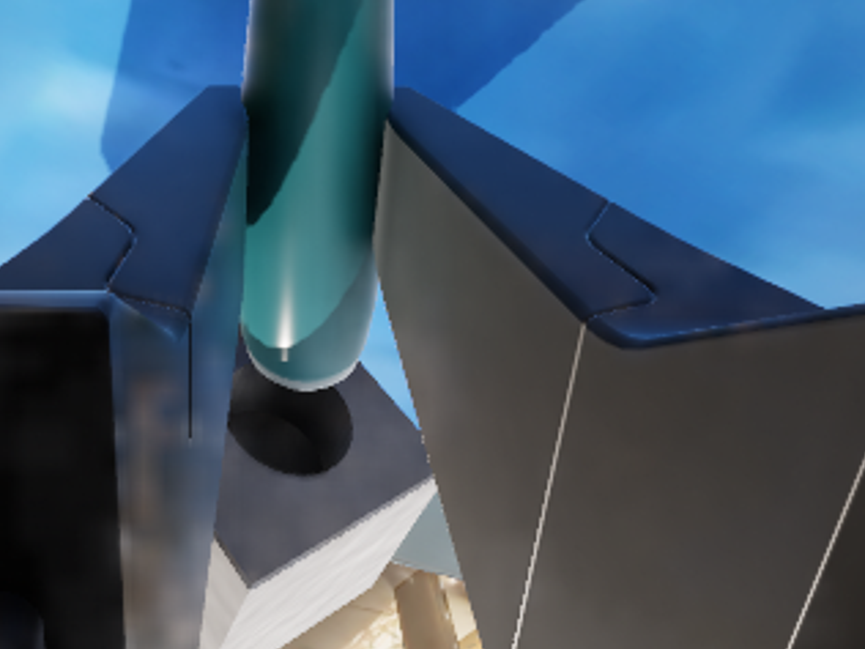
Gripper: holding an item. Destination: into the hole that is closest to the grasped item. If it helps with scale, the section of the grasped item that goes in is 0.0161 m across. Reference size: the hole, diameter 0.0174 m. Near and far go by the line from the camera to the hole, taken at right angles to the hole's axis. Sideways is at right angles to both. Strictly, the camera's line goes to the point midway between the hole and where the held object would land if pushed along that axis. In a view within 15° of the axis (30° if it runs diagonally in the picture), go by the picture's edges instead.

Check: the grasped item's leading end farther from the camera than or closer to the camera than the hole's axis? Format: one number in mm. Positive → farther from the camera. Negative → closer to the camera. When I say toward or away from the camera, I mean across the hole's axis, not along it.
-1.0

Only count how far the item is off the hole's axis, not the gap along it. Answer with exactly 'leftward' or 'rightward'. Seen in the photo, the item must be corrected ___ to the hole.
rightward

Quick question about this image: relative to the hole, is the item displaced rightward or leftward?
It's displaced leftward.

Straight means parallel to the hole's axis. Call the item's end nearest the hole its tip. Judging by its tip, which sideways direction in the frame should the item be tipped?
Left

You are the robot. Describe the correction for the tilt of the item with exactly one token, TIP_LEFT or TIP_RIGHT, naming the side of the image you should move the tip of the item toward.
TIP_LEFT
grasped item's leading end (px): (302, 355)
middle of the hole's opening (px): (287, 414)
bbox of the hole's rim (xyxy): [222, 358, 352, 475]
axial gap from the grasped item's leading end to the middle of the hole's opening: 12.5 mm
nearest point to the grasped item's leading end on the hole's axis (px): (315, 354)
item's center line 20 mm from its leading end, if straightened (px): (353, 243)
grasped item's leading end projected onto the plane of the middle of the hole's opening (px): (275, 414)
